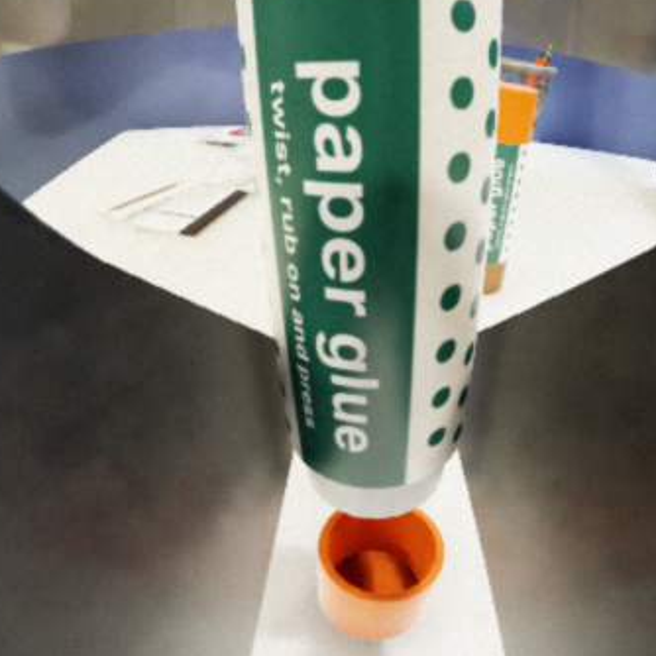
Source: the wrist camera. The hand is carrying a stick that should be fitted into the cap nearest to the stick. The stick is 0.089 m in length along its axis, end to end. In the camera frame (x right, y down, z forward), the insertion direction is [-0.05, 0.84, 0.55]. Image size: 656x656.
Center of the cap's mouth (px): (382, 545)
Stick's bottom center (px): (375, 462)
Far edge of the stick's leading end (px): (383, 415)
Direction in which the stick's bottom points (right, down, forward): [0.04, 0.83, 0.55]
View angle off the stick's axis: 40.2°
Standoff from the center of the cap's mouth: 0.033 m
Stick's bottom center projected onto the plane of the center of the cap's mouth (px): (362, 557)
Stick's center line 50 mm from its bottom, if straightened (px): (408, 171)
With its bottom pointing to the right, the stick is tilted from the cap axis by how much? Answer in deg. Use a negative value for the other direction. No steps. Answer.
4.5
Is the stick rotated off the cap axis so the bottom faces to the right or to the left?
Right
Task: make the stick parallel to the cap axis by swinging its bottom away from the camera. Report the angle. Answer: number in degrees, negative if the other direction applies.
-1.0
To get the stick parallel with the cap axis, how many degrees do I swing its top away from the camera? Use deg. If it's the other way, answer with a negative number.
1.0
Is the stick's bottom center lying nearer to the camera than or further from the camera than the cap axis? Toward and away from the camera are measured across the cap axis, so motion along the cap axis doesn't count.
Nearer
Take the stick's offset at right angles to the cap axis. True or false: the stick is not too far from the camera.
True
